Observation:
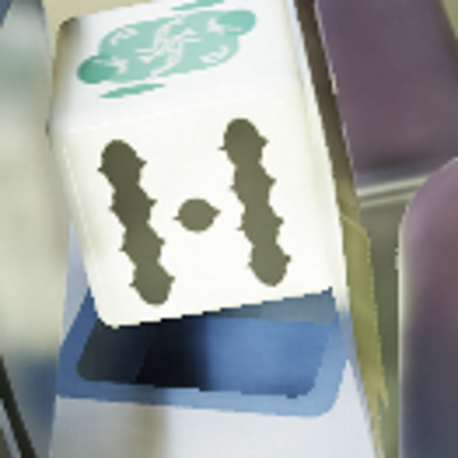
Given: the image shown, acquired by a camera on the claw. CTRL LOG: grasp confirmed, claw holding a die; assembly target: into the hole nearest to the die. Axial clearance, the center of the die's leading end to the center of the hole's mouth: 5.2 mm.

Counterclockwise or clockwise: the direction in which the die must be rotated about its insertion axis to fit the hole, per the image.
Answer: clockwise
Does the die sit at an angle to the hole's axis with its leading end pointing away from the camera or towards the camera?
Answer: Towards
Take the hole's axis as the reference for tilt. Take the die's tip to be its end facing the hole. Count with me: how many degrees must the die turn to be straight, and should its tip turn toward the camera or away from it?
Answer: 5.2 degrees, away from the camera.
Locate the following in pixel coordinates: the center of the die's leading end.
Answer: x=215, y=248
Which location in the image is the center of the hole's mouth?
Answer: x=219, y=303
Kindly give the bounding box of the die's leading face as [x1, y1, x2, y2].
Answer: [101, 169, 341, 336]
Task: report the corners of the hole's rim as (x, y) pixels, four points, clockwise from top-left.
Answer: x=142, y=222, x=359, y=232, x=310, y=399, x=69, y=379
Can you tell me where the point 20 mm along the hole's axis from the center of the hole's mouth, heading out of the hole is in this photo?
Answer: x=171, y=70
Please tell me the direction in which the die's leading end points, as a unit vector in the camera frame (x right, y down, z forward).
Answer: [0.18, 0.83, 0.52]
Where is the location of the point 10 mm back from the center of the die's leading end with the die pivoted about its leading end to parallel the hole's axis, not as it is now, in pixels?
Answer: x=192, y=131
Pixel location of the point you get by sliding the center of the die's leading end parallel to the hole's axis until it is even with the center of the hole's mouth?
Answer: x=226, y=303
